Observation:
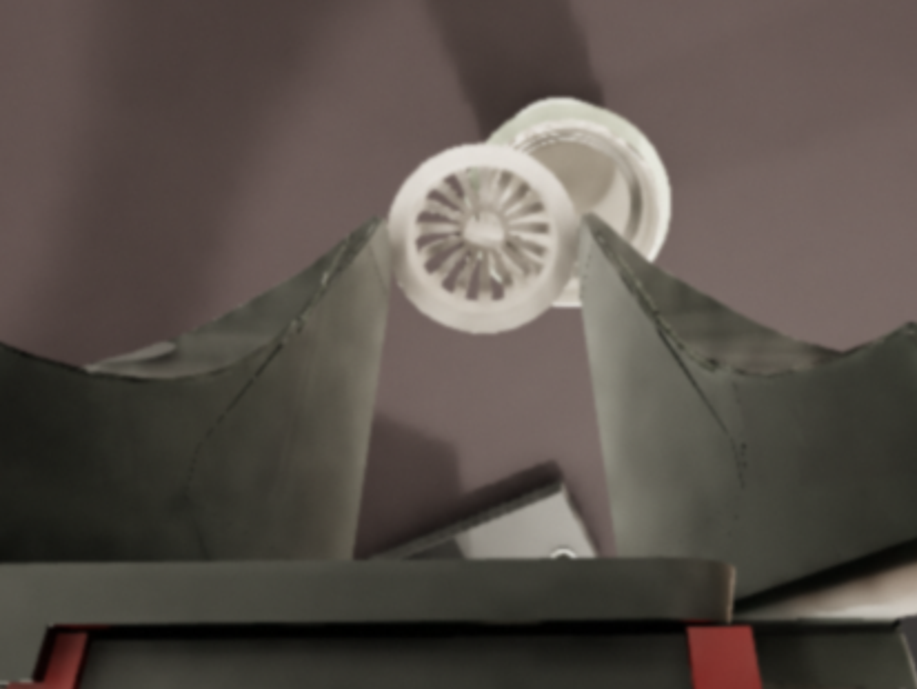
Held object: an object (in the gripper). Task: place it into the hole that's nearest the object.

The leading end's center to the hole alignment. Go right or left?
Right
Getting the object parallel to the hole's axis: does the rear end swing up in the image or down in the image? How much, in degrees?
Down, 0.3 degrees
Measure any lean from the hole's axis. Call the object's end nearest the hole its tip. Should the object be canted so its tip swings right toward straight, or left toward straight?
Right
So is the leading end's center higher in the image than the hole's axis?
Yes
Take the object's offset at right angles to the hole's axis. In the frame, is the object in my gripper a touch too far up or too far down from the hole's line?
up
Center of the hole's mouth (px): (567, 218)
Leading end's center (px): (485, 227)
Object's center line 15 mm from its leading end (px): (482, 239)
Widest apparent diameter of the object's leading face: 126 px
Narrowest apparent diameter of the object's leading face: 123 px
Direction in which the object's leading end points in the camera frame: [0.01, -0.20, 0.98]
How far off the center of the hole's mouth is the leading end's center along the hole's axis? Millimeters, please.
Unclear from nearly end-on: roughly 4 to 24 mm. A look from the side would settle it.
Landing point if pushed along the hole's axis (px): (491, 213)
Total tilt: 3.3 degrees
